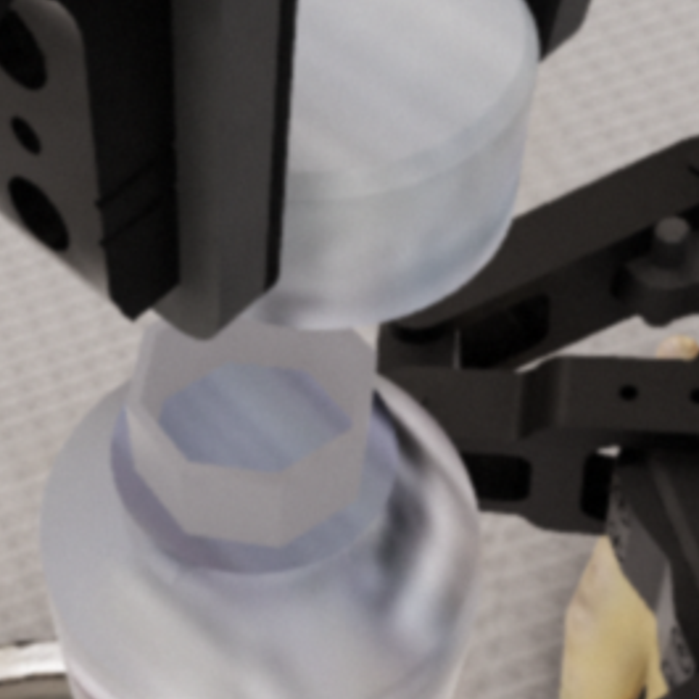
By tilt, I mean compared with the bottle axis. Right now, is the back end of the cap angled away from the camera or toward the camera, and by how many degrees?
Away from the camera, 3 degrees
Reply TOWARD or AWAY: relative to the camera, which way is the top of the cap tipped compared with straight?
AWAY
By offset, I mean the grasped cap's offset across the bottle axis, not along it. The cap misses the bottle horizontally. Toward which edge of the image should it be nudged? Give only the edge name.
left
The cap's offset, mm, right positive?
6.3 mm
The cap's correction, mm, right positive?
-6.3 mm
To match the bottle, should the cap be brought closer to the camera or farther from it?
Closer
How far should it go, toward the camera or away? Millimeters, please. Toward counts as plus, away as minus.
+2.5 mm
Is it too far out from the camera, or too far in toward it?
Too far out from the camera, 2.5 mm.
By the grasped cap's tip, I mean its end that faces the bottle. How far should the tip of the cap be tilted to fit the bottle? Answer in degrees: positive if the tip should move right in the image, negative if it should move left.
-2°
